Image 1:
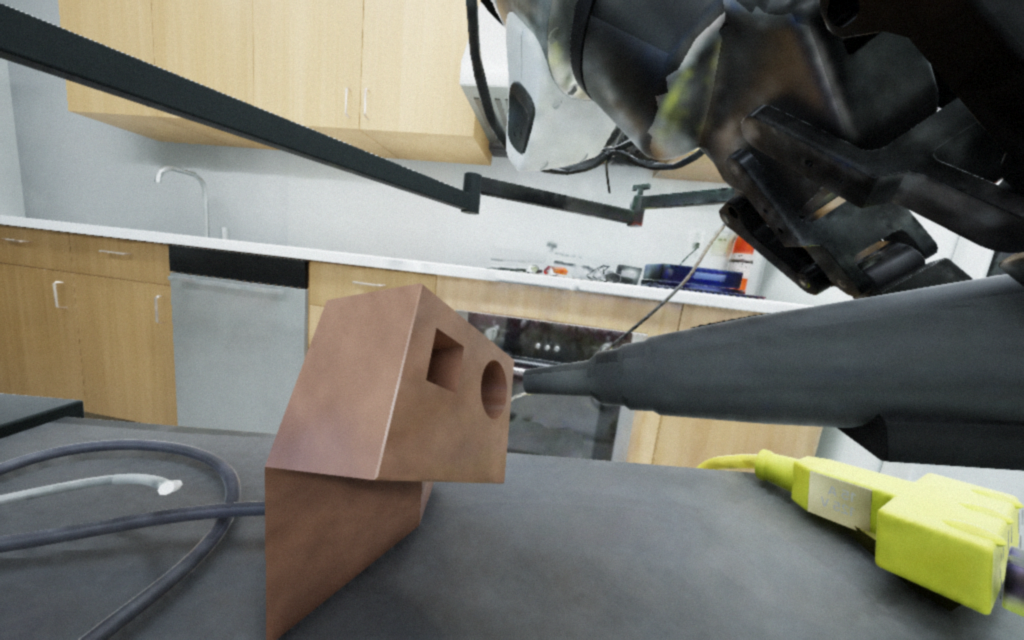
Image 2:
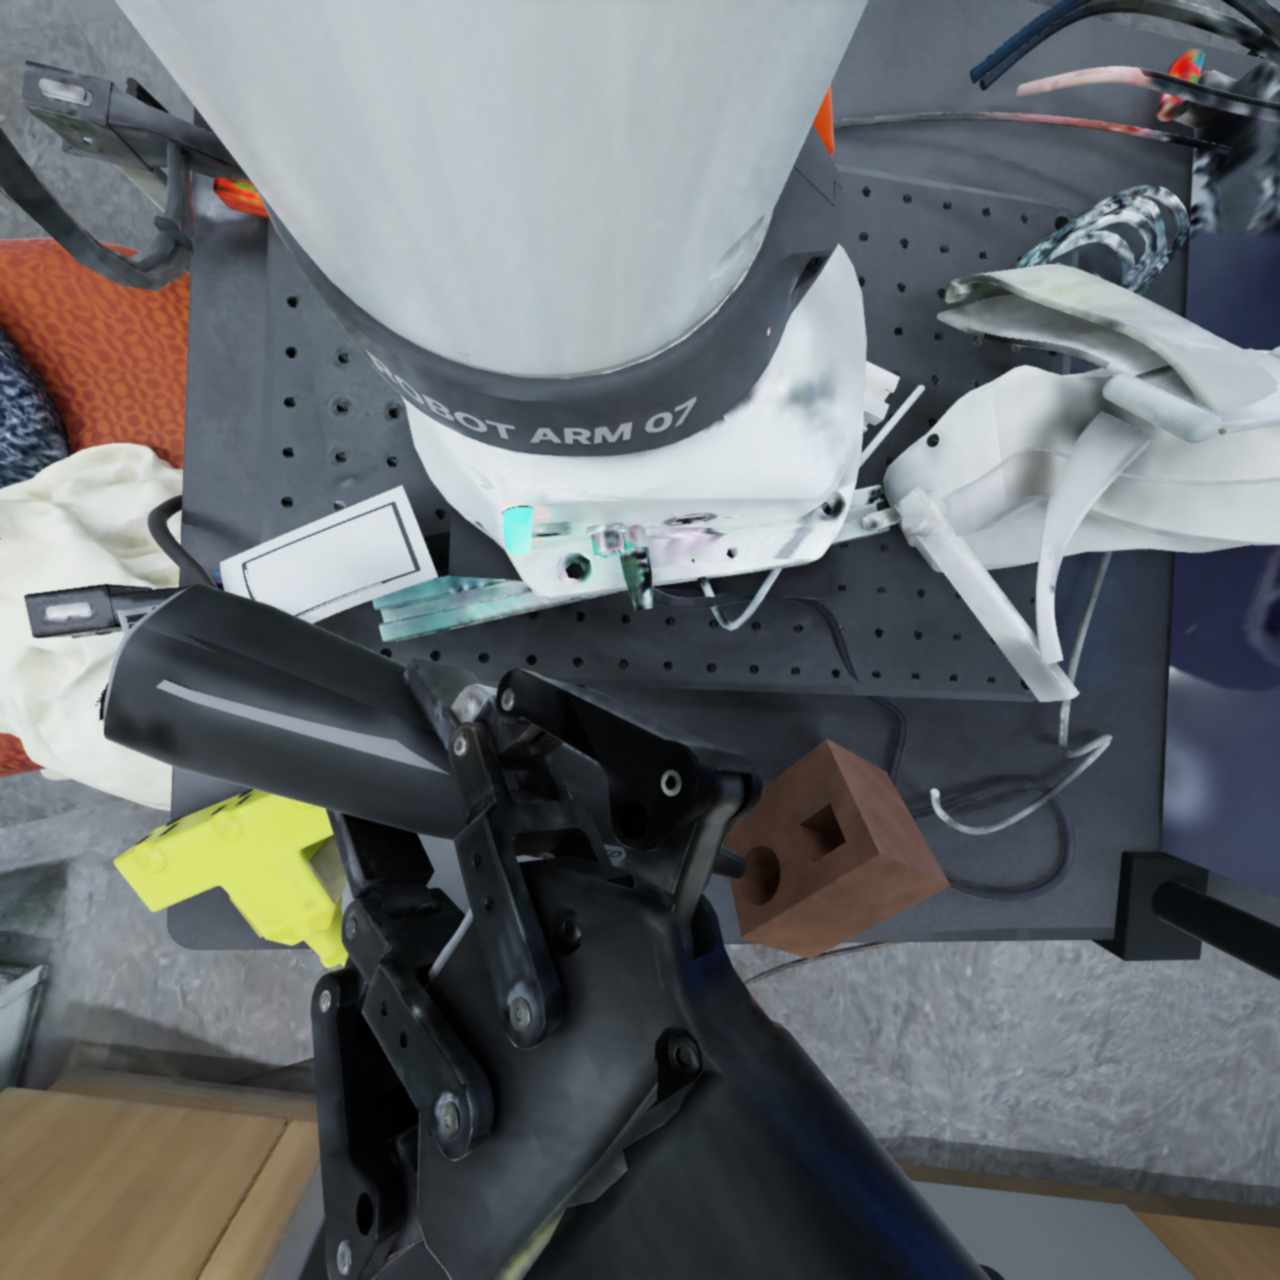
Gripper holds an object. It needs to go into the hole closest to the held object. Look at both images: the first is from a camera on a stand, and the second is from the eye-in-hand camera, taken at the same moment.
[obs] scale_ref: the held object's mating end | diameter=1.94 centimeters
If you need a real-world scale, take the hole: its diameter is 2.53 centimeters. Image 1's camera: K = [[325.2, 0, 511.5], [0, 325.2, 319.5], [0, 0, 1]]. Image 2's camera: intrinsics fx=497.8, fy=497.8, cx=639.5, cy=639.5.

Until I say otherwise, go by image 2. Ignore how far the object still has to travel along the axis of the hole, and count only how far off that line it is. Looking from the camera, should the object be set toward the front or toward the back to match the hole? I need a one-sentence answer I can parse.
It should be set toward the back.
